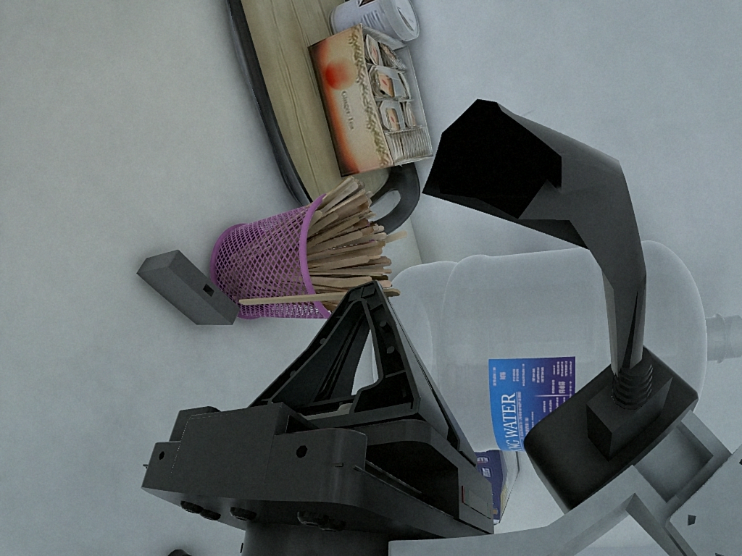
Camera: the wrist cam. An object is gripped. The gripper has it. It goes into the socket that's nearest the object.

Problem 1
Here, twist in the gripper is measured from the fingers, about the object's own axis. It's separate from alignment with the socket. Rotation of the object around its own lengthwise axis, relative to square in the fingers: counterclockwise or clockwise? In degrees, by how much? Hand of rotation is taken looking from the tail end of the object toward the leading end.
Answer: Can't tell exactly from this view: somewhere between 20 degrees clockwise and 20 degrees counterclockwise. A closer look or another angle would help.
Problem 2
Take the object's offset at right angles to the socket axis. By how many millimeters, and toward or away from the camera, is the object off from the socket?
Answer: 6.0 mm away from the camera.
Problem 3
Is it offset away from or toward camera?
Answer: Away
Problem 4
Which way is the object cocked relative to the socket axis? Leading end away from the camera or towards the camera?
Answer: away
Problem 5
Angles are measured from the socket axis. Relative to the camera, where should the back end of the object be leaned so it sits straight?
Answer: Away from the camera
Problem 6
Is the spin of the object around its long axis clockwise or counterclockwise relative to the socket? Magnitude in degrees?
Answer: Hard to tell from this view: somewhere between 19 degrees clockwise and 20 degrees counterclockwise. I'd look again from closer, or from another side.
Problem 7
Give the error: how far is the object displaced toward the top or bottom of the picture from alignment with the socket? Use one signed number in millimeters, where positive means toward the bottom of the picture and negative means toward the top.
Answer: +8.9 mm
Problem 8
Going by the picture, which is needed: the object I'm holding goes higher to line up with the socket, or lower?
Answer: higher
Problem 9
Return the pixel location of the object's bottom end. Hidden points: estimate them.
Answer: (240, 302)
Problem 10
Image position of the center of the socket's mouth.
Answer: (208, 290)
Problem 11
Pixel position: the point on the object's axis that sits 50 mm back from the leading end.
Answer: (297, 298)
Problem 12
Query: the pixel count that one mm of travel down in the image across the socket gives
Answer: 1.6
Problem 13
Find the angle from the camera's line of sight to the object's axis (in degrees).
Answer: 35 degrees
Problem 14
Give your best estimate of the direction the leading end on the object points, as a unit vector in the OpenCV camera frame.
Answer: [-0.81, 0.08, 0.58]
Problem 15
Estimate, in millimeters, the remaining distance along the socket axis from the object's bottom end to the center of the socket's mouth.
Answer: 23.5 mm
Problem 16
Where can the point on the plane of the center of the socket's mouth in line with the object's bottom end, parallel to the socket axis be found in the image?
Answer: (217, 303)
